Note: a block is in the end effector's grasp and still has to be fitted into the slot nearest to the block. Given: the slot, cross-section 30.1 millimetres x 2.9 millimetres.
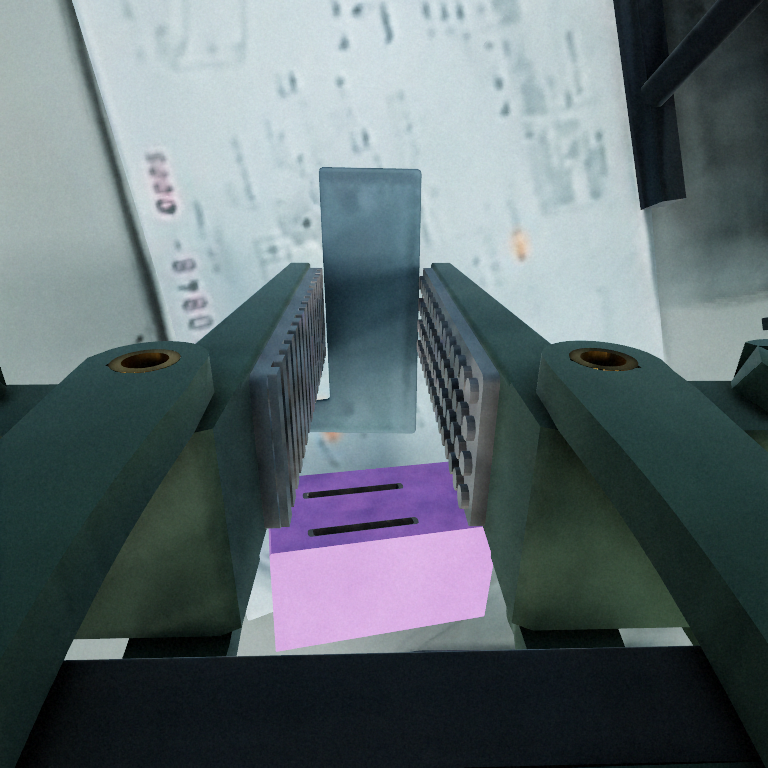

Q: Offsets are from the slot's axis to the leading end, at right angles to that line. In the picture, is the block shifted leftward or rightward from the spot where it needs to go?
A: It's shifted leftward.
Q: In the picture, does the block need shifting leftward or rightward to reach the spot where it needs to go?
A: It needs shifting rightward.
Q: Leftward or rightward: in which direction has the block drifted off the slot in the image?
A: Leftward
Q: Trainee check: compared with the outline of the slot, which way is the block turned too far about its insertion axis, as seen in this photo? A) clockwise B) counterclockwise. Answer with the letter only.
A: A
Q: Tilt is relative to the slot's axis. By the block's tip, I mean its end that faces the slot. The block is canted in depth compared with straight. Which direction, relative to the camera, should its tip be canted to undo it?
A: Away from the camera
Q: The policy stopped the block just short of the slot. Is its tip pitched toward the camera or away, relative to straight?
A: Its tip is pitched toward the camera.
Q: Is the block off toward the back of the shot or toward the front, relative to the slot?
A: Toward the front
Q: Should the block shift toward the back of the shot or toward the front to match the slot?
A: Toward the back
